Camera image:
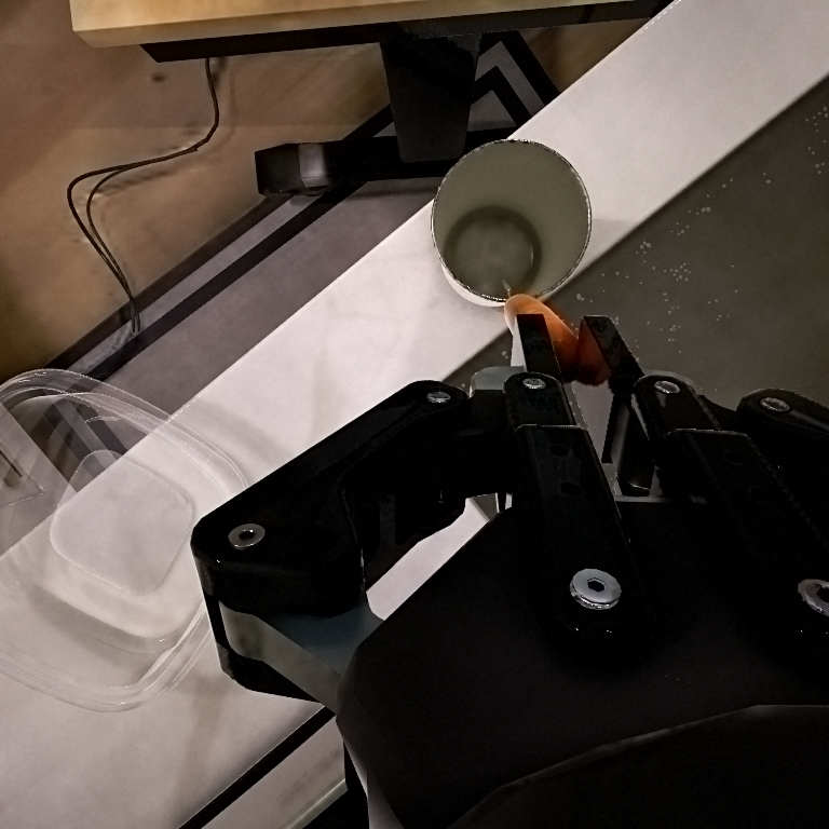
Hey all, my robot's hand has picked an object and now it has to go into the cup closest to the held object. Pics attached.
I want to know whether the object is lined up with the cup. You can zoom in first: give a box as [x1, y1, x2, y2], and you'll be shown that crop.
[250, 120, 730, 600]
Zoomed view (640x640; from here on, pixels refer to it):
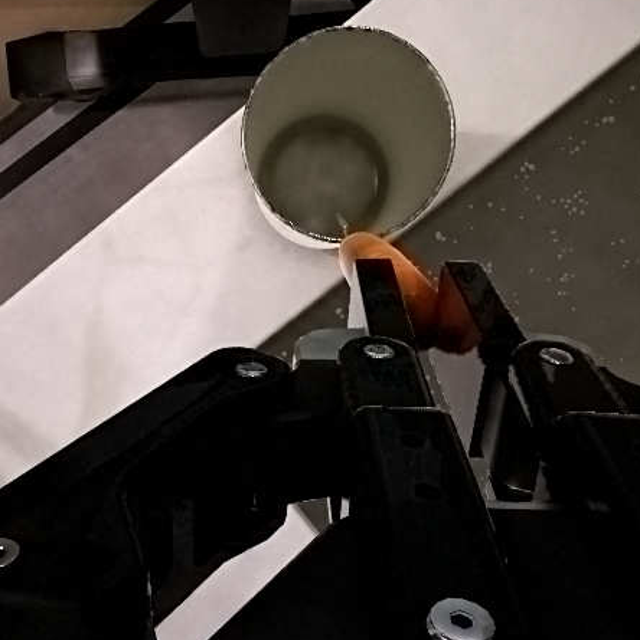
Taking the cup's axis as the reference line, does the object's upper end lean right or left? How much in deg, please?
right, 1°
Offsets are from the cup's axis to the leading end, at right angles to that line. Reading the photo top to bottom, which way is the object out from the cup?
Toward the bottom
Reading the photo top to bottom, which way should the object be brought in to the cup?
Toward the top
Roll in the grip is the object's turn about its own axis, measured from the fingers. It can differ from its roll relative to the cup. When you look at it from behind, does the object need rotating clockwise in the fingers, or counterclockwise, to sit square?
clockwise
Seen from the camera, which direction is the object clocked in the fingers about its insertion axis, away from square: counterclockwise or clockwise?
counterclockwise
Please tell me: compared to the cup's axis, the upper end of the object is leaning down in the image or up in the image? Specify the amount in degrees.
down, 14°
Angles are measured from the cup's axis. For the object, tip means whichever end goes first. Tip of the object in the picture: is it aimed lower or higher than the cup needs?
higher
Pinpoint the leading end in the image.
[346, 235]
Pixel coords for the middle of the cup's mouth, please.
[348, 135]
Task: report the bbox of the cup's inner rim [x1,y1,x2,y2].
[246, 30, 451, 238]
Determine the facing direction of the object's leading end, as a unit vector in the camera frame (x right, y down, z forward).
[0.02, -0.33, 0.94]
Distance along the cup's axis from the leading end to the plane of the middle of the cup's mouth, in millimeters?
Hard to tell from nearly end-on: roughly 0 to 13 mm. A look from the side would settle it.
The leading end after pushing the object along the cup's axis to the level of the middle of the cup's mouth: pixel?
[346, 236]
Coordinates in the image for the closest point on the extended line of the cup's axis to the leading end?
[349, 133]
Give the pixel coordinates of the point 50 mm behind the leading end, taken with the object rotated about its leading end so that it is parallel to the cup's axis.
[369, 217]
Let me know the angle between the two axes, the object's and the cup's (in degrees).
14°
